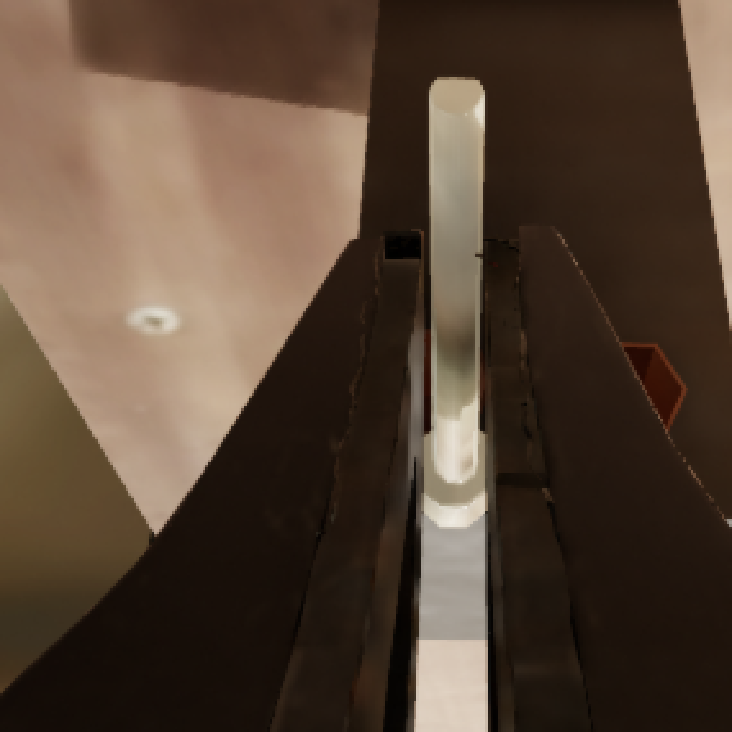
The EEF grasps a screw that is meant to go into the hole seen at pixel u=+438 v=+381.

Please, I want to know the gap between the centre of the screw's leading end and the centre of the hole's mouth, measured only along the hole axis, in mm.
0.9

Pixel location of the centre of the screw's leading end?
(455, 485)

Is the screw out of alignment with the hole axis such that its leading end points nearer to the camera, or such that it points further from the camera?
nearer

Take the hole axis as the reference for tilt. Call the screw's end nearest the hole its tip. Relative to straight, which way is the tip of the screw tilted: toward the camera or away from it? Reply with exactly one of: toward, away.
toward

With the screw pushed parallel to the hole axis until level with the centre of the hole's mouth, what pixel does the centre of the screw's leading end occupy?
(454, 490)

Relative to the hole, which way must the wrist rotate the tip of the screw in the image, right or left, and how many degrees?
Left, 5 degrees

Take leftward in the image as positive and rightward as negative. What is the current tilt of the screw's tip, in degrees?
-5°

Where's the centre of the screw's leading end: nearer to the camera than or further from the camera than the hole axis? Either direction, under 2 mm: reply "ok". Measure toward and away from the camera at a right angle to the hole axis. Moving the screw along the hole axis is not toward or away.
nearer

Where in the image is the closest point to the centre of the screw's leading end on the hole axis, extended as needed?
(438, 376)

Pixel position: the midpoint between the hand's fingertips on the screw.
(455, 302)

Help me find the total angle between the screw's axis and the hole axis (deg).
8
